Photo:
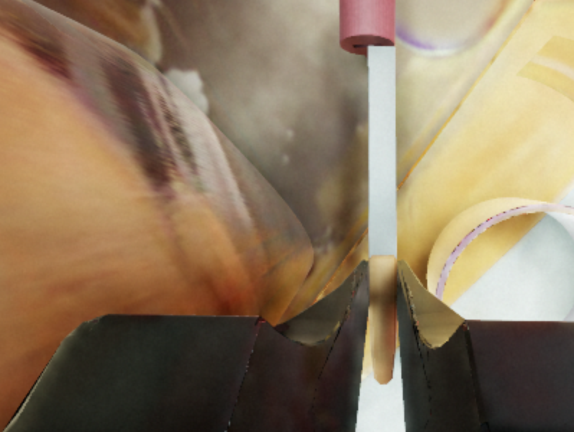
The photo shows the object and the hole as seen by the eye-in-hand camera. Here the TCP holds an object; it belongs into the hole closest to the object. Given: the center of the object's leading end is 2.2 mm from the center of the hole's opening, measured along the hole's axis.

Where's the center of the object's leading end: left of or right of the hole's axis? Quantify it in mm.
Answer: Right, 6.2 mm

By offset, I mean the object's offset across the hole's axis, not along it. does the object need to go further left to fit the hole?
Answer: yes

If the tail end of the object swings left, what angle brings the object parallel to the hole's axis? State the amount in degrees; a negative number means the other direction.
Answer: 0

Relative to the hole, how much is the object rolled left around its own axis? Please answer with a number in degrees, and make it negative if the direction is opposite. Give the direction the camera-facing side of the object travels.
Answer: -13

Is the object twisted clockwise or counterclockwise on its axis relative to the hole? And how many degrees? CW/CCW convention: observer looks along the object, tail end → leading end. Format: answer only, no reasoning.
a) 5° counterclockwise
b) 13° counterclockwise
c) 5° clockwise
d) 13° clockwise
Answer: d

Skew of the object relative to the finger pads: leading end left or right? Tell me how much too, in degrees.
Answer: Left, 1°

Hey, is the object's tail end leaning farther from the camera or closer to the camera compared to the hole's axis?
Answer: Closer

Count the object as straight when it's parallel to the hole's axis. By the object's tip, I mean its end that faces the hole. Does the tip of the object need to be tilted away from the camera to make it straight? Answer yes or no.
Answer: no

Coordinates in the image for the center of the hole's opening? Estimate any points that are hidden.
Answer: [367, 45]

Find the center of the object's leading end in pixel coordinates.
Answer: [381, 47]

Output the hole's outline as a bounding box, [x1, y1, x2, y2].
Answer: [352, 43, 382, 48]

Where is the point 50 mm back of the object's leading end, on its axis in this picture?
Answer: [381, 163]

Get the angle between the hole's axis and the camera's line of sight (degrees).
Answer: 71°

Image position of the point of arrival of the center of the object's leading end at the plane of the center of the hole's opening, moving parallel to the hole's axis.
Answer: [381, 41]
